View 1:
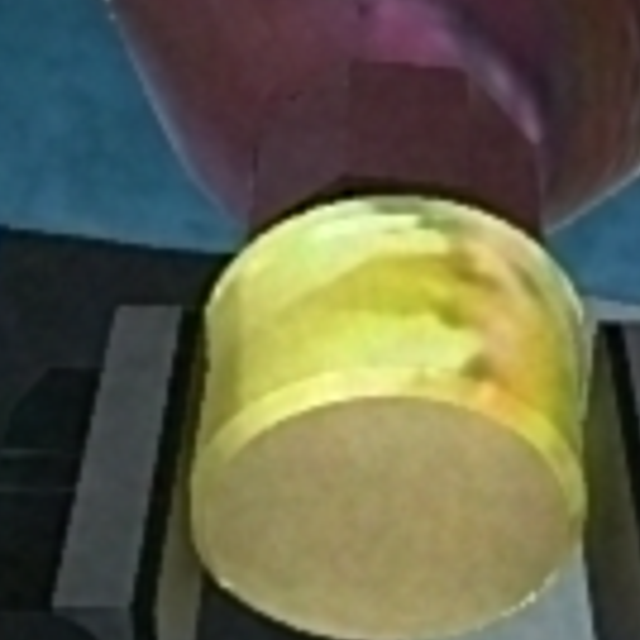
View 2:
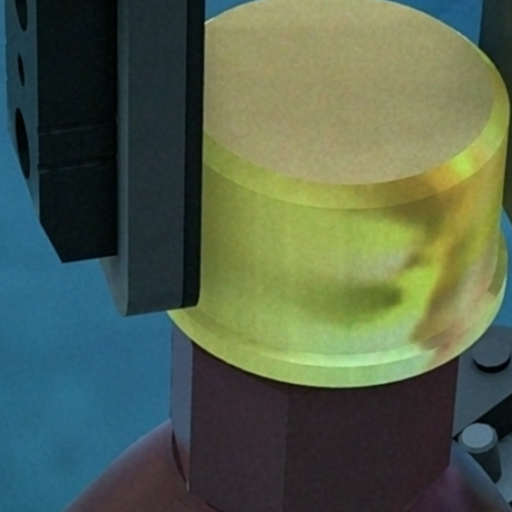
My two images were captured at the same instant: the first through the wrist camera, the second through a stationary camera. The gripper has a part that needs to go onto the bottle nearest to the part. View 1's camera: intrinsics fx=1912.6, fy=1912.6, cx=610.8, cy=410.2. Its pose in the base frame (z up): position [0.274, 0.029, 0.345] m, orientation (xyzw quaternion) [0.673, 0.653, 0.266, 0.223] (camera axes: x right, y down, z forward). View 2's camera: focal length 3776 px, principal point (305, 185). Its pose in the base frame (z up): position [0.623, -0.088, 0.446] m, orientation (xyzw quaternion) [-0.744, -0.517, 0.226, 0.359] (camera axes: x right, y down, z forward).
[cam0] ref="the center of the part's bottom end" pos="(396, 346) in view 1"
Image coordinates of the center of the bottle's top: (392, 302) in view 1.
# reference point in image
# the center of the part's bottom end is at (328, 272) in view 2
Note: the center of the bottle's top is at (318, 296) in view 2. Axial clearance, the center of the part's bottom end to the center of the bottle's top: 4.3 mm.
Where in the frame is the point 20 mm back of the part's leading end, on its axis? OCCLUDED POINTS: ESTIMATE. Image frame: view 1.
(395, 504)

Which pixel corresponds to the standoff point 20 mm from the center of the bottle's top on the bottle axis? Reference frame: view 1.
(387, 452)

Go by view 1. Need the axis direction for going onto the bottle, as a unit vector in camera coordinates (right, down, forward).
[-0.07, -0.65, 0.76]

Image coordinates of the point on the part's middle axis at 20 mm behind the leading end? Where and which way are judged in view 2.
(340, 106)

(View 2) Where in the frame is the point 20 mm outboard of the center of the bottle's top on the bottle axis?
(326, 133)

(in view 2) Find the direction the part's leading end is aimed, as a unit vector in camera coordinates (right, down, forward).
[-0.05, 0.76, 0.64]

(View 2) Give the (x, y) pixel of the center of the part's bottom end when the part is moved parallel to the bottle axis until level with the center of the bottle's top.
(327, 307)

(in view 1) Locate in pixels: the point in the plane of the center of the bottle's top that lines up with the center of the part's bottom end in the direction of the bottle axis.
(397, 316)

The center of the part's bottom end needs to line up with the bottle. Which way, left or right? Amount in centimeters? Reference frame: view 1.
0.0 cm

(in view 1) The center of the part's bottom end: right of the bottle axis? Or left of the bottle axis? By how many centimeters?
0.0 cm

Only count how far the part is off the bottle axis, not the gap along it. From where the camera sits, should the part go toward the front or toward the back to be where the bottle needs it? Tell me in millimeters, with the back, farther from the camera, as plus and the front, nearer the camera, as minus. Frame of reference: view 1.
-2 mm

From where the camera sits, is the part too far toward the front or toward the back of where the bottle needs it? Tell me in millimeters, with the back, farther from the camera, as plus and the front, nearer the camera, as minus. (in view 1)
+2 mm

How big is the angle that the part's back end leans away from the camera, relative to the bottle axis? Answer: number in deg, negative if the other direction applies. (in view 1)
0.5
